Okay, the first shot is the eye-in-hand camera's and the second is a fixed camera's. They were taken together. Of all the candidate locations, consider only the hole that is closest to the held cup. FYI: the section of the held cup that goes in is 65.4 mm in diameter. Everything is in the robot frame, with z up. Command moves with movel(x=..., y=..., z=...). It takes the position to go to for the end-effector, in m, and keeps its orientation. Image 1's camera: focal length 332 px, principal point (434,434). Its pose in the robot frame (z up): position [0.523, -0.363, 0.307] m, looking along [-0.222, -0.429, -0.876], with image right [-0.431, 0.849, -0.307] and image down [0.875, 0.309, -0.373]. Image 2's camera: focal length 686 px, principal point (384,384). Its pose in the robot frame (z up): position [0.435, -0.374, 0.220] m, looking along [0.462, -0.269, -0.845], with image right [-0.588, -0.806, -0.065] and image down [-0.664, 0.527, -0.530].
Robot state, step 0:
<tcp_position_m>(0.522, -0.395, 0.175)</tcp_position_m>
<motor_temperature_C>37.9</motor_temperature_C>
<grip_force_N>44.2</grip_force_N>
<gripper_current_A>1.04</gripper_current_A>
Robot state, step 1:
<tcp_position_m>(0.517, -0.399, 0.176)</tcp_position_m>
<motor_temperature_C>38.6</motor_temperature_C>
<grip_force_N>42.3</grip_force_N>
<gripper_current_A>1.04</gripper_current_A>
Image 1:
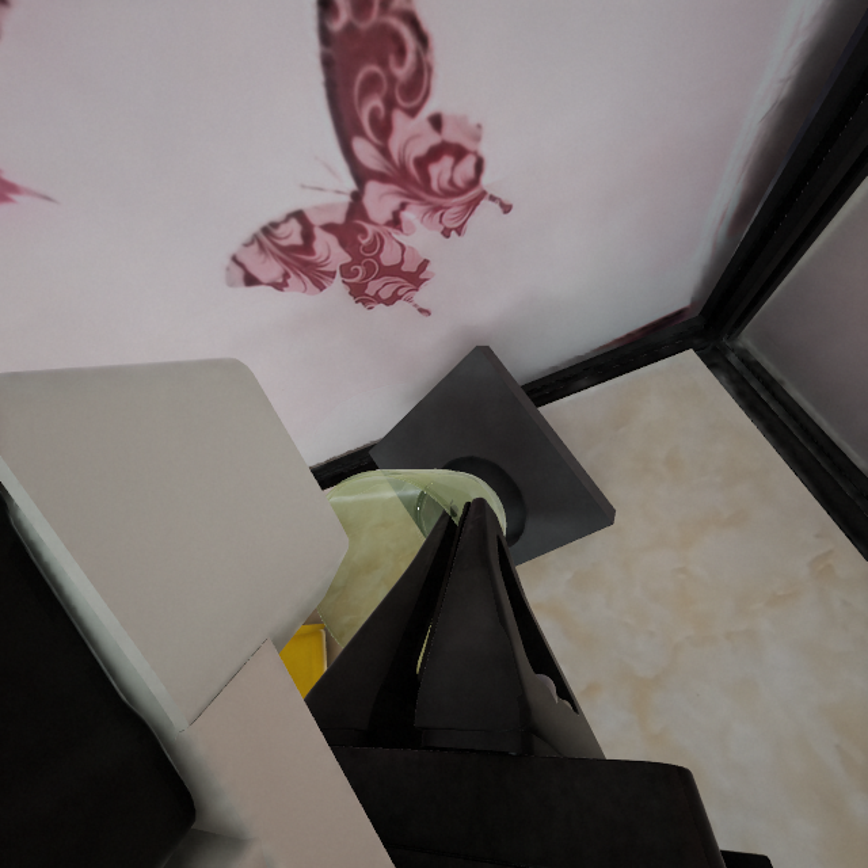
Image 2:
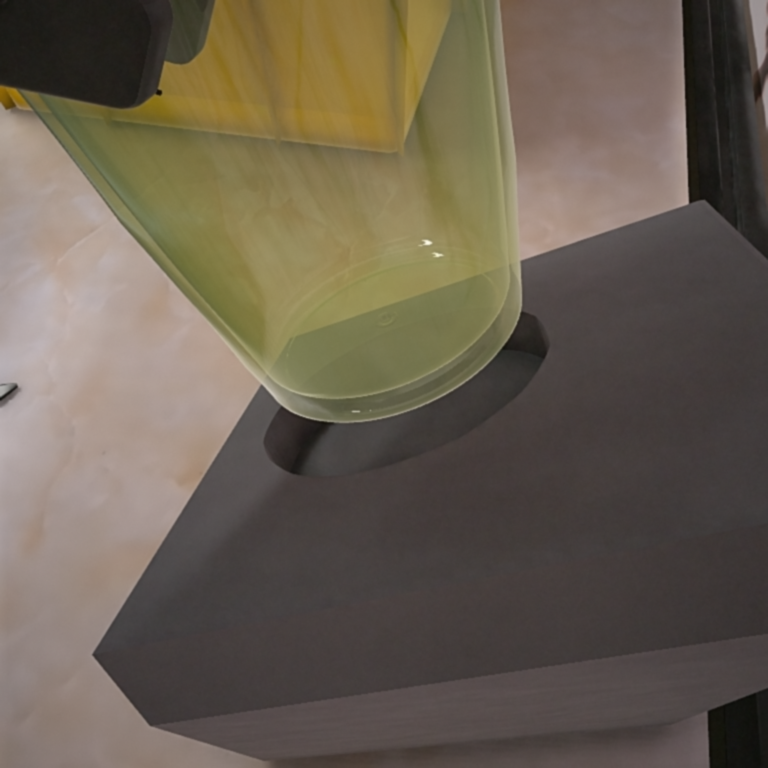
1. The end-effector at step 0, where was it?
(0.522, -0.395, 0.175)
